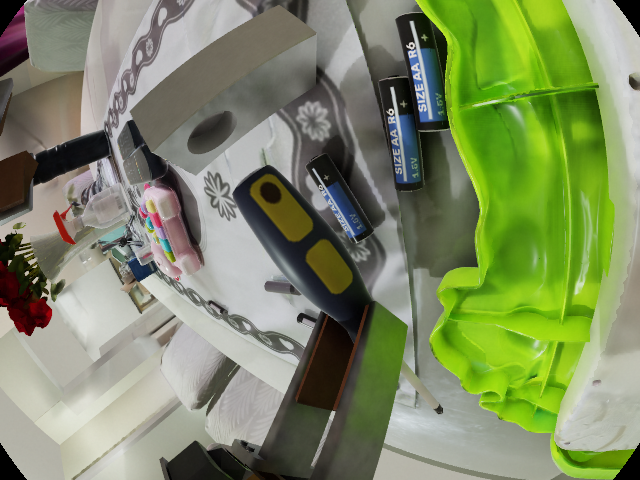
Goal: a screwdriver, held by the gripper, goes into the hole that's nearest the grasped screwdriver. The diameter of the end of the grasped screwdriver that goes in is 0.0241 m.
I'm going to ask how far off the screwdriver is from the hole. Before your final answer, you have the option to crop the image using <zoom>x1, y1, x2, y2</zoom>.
<zoom>70, 50, 360, 340</zoom>
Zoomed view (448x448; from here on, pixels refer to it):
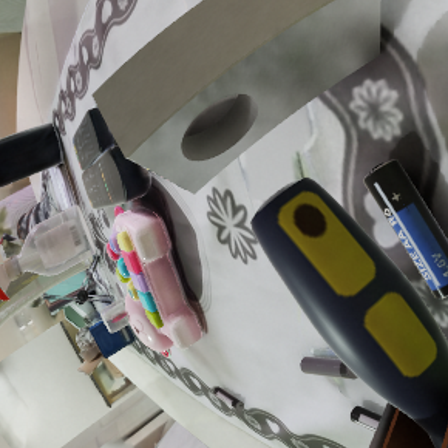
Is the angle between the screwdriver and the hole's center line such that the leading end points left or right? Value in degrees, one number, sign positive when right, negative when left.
0
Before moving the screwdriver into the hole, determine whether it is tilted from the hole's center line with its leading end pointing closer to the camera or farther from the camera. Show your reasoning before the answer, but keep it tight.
If it were straight, the screwdriver would be seen about 70° from end-on
It's seen about 83° from end-on
Its rear end leans 83 - 70 = 13° farther from the camera, so its leading end points closer to the camera
=> closer
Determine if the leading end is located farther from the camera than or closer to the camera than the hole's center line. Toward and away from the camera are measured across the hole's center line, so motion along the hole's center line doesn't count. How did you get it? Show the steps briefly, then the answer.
Leading end at (275, 195), hole at (220, 129)
Gap along the axis ≈ 23.9 mm
Pushed straight in, it lands at (230, 136)
Its miss has a component of 12.0 px farther from the camera
Scale that way ≈ 1.77 px/mm
Offset = 12.0 / 1.77 = 6.8 mm
=> farther
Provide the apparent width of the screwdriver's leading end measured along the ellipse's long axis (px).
73
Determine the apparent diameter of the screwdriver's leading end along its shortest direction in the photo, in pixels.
9
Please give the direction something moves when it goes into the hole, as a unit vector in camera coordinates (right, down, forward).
[-0.62, -0.78, -0.01]
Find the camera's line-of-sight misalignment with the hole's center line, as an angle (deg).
58
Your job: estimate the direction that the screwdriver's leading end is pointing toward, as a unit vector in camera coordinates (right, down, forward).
[-0.60, -0.77, -0.24]
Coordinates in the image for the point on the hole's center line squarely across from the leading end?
(267, 190)
